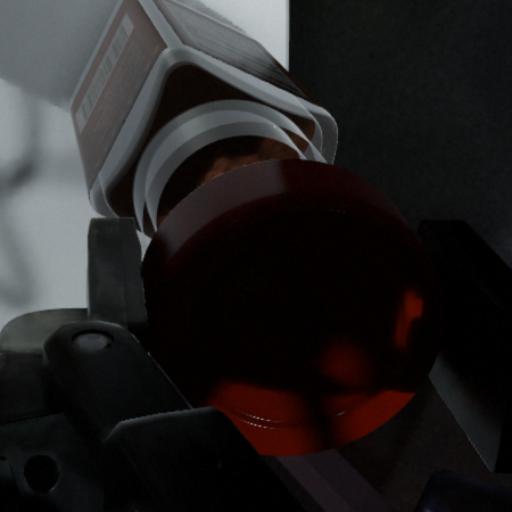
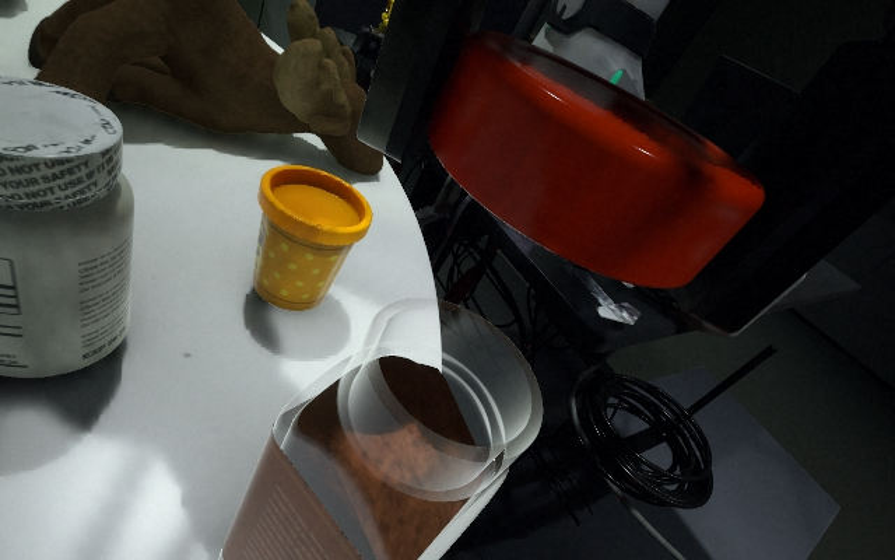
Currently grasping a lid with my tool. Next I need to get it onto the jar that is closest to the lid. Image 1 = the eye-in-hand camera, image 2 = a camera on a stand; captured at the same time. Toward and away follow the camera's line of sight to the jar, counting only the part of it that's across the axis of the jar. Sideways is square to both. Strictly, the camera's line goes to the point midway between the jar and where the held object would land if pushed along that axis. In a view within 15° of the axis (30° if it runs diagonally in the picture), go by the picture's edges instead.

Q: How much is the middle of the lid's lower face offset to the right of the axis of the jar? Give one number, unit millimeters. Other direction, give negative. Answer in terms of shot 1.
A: -0.5
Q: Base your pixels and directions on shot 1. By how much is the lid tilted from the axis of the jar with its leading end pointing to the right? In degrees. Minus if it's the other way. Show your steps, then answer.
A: Leading end at [277, 289]
10 mm back along its center line: [290, 321]
If it were straight, that would be at [294, 319]
The difference has a component of 3.8 px to the left
At about 6.8 px/mm, that's 3.8 / 6.8 = 0.6 mm
Its rear end leans asin(0.6 / 10) = 3° that way, so its leading end points to the right
=> 3
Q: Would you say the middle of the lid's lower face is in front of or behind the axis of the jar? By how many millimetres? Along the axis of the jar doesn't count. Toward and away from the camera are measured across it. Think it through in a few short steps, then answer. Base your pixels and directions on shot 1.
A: Shot 1: leading end at [277, 289], jar at [241, 217]
Shot 2: leading end at [562, 189], jar at [458, 366]
Let g be the gap along the axis, d the offset away from shot 1's camera, and s the offset to the right in shot 1
s ≈ -0.5 mm
In shot 1 it looks 12.6 mm out along the axis: 0.43 g + 0.9 d = 12.6
In shot 2 it looks 30.8 mm out along the axis: 0.76 g - 0.48 d + 0.44 s = 30.8
Solving: g = 38.1 mm, d = -4.2 mm
=> In front, 4.2 mm
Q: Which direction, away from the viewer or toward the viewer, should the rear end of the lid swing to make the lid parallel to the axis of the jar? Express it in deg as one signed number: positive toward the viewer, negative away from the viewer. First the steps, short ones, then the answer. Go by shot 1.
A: Leading end at [277, 289]
10 mm back along its center line: [290, 321]
If it were straight, that would be at [294, 319]
The difference has a component of 0.1 px away from the viewer
At about 5.89 px/mm, that's 0.1 / 5.89 = 0.0 mm
Its rear end leans asin(0.0 / 10) = 0° that way
=> 0
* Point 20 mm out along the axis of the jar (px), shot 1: [265, 261]
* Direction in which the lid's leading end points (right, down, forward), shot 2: [-0.39, 0.73, 0.56]
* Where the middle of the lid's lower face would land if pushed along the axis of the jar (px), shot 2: [451, 348]
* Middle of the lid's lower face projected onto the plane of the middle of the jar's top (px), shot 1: [229, 200]
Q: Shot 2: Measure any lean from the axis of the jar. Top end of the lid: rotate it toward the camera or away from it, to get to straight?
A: Away
